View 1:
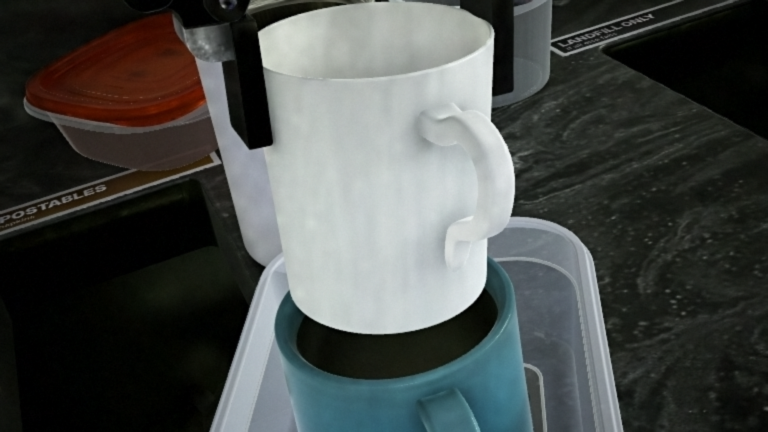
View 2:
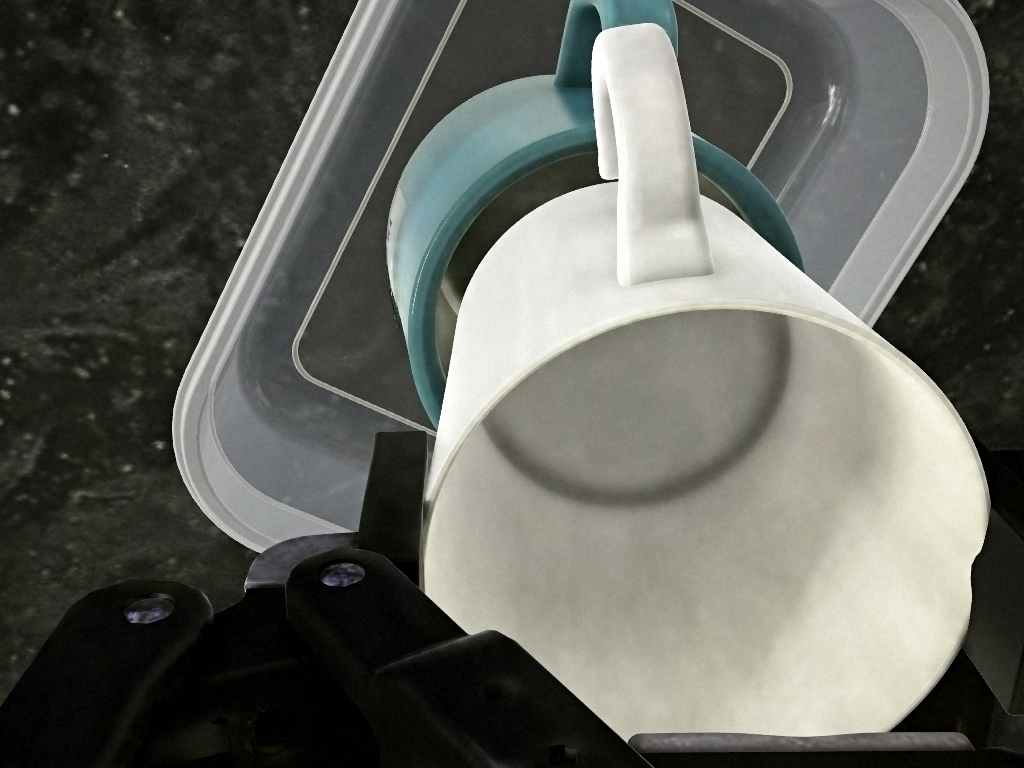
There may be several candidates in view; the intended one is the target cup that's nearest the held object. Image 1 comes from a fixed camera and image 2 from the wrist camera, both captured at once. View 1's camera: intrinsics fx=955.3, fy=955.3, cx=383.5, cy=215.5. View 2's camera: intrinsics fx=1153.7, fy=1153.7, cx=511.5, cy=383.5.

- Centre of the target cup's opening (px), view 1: (392, 303)
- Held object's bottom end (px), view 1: (387, 277)
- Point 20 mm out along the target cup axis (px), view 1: (383, 254)
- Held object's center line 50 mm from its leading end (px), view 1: (377, 139)
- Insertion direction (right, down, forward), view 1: [0.15, 0.84, 0.52]
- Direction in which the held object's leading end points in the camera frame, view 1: [0.07, 0.88, 0.47]
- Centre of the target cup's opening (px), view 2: (613, 331)
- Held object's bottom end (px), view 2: (624, 349)
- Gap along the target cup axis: 10.5 mm
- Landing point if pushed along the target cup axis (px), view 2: (613, 332)
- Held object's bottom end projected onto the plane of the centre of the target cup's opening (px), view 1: (392, 303)
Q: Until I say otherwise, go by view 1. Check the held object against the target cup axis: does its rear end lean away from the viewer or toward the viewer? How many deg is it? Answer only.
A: Away, 3.0°
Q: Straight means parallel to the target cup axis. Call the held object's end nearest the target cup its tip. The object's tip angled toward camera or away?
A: toward
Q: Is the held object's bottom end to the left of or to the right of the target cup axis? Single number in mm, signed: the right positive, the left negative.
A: -0.1
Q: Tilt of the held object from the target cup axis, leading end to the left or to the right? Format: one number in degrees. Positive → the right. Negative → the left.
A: -5.2
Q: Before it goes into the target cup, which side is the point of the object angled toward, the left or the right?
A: It's angled toward the left.
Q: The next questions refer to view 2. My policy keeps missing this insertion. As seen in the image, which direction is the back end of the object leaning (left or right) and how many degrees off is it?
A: Left, 5.8 degrees
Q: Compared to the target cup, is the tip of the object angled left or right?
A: Right.
